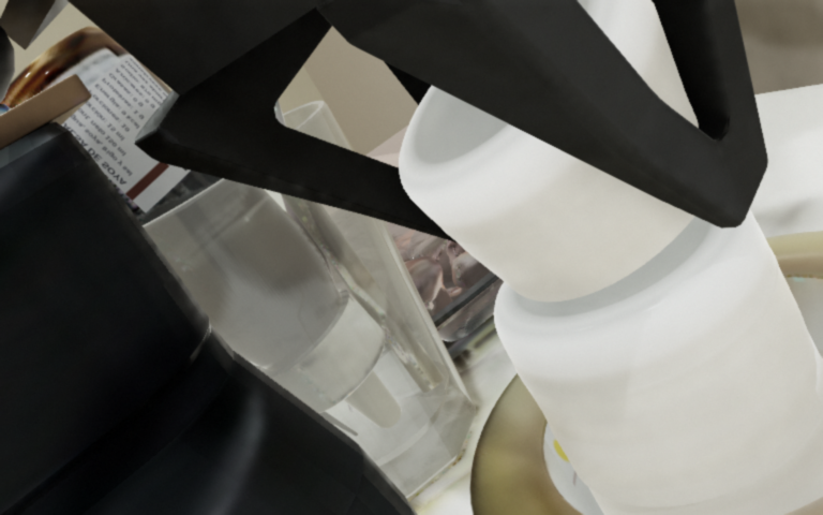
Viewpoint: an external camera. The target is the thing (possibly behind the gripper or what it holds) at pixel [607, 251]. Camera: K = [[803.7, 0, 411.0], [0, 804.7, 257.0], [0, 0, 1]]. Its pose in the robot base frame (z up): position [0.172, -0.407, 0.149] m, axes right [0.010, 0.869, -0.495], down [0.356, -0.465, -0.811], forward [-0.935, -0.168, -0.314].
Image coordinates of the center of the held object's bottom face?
(605, 183)
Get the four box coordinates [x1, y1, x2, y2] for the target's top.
[492, 180, 738, 333]
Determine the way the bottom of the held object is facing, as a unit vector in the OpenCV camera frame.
[0.71, 0.57, 0.42]
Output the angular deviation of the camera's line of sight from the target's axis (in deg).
65 degrees
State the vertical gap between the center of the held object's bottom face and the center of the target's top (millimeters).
11.1 mm
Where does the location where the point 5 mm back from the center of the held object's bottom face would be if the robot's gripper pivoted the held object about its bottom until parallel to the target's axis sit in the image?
(594, 161)
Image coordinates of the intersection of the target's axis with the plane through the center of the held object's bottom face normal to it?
(583, 203)
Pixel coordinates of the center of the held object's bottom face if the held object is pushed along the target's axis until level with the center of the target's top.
(629, 231)
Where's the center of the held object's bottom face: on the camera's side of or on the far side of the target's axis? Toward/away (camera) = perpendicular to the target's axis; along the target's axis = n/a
Far side
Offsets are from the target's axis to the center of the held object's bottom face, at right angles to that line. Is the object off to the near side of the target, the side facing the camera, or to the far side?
far
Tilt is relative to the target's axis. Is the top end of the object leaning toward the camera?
Yes
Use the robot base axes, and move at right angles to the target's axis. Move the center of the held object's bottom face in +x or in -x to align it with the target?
+x
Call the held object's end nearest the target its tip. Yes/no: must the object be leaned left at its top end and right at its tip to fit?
no
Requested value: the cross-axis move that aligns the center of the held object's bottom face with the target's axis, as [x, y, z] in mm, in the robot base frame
[3.9, -5.6, 0.0]
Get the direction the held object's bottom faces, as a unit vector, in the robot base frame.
[-0.19, 0.28, -0.94]
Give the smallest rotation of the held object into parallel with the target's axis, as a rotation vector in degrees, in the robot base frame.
[-16, -11, 0]
